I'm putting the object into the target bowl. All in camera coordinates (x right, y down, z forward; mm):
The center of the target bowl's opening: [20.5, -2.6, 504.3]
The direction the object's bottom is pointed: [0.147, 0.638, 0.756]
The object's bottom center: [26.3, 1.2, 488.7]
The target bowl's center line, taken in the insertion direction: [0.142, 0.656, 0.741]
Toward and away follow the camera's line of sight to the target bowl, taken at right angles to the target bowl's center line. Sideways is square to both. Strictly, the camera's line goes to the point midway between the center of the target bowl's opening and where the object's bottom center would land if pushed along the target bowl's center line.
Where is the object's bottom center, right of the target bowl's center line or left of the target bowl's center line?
Right
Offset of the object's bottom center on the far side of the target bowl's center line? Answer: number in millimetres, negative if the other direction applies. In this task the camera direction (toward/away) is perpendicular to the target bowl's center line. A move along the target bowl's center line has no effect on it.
-14
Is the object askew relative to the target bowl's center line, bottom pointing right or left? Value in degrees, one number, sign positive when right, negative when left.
0.4
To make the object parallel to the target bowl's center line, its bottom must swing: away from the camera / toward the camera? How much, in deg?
1.4 degrees toward
